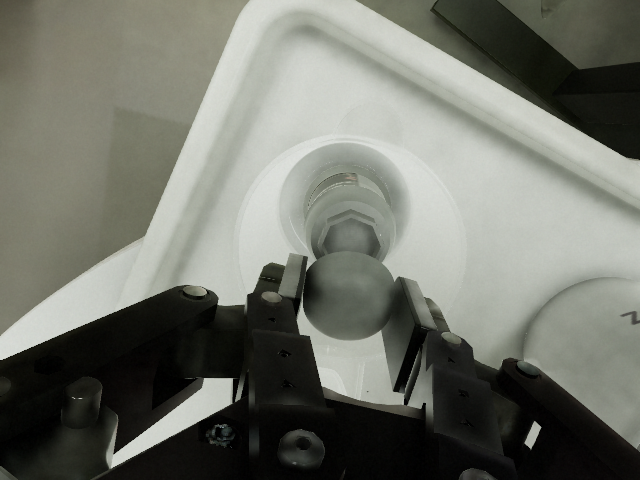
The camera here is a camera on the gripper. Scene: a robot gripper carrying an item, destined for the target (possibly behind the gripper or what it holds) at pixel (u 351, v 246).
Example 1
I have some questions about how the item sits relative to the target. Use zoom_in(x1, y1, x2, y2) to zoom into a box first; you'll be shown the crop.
zoom_in(220, 190, 440, 410)
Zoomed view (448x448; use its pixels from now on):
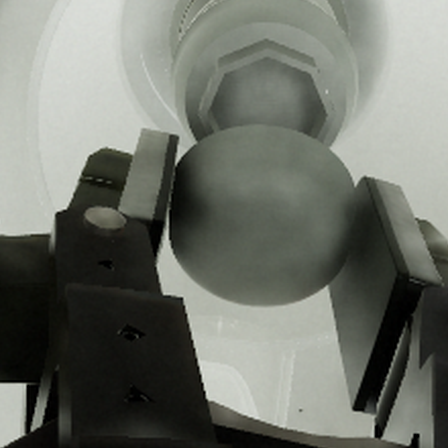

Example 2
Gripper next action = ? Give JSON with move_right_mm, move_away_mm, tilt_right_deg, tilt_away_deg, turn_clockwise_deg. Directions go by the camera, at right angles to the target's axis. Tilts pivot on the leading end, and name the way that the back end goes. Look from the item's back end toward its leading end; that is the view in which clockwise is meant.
{"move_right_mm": 2.2, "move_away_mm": -8.1, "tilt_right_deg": 6, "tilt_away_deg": -18, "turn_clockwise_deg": 0}

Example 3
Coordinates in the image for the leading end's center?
[261, 201]

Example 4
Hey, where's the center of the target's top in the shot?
[266, 115]

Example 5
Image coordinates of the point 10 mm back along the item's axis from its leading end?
[258, 242]

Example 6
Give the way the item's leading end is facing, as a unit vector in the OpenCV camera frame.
[0.10, -0.57, 0.82]

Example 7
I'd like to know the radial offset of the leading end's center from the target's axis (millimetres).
8.4
